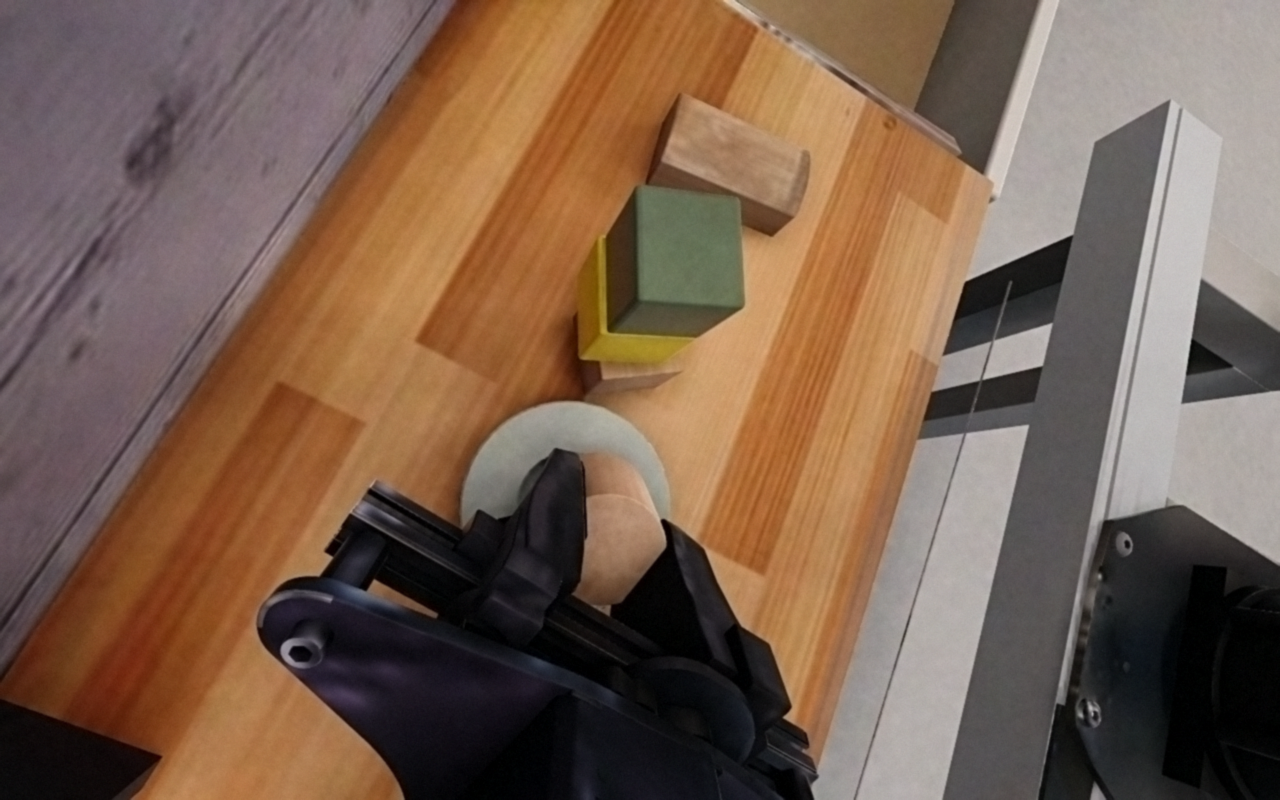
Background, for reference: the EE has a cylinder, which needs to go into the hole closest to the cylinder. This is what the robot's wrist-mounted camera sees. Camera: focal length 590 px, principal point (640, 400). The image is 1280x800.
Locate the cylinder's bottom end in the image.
(596, 500)

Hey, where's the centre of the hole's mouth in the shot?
(570, 505)

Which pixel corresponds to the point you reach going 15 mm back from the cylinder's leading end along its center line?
(600, 525)

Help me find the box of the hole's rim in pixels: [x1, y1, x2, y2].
[516, 451, 623, 561]

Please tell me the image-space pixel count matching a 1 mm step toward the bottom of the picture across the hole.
3.5

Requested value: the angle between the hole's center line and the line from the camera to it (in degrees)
11

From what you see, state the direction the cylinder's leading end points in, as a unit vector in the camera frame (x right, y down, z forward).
[-0.14, -0.25, 0.96]

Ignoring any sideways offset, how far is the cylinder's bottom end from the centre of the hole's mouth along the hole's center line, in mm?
Hard to tell when looking along the axis: about 0 to 12 mm. A look from the side would settle it.

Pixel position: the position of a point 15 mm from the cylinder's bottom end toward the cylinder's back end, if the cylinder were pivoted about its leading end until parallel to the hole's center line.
(610, 500)

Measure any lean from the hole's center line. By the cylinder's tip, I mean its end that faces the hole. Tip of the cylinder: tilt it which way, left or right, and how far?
8° to the left

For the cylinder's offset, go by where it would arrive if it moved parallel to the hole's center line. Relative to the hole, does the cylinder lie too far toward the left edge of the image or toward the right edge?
It lies too far toward the right edge.

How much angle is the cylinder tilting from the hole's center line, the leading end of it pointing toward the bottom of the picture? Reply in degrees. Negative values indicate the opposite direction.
-25

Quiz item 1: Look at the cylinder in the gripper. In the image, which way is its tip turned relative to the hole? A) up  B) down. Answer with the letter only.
A

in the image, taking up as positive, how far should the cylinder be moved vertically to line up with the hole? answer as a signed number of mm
-1 mm

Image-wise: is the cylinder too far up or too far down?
Too far up
